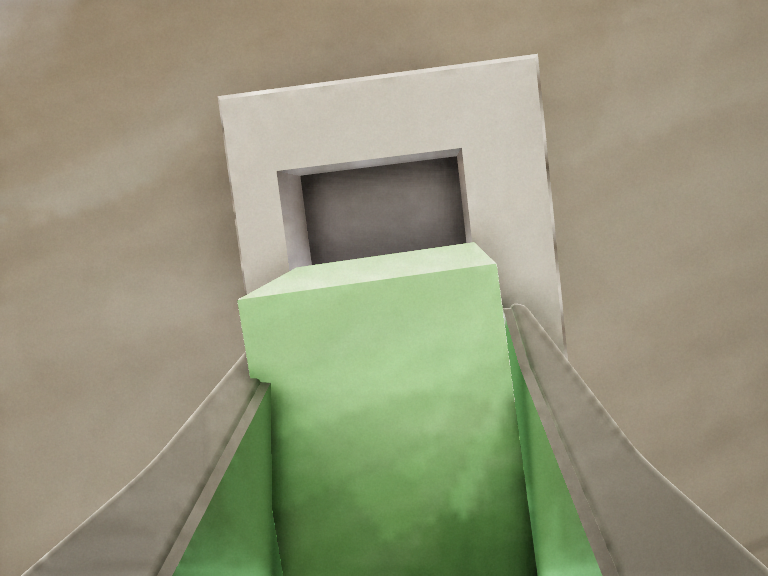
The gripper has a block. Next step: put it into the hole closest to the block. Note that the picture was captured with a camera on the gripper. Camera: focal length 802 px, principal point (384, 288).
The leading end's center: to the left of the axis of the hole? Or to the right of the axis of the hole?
Right
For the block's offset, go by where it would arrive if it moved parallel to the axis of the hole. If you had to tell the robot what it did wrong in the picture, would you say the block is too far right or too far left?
I'd say it's too far right.
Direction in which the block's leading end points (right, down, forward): [0.05, -0.11, 0.99]
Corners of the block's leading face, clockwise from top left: (296, 267), (474, 242), (509, 500), (336, 521)
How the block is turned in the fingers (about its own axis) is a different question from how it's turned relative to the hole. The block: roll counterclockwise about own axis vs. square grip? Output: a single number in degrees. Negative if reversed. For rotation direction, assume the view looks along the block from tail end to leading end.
6
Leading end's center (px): (403, 385)
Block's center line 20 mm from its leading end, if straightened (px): (398, 422)
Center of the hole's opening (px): (384, 294)
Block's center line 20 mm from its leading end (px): (399, 423)
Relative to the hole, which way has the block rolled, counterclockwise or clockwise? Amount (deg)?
1 degree counterclockwise
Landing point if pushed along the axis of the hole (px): (404, 379)
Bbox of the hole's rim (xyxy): [276, 147, 491, 434]
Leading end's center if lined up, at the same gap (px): (383, 297)
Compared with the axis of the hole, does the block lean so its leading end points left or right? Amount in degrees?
0 degrees
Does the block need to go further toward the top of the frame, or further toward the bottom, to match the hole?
Further toward the top
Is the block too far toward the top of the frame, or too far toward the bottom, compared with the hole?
Too far toward the bottom
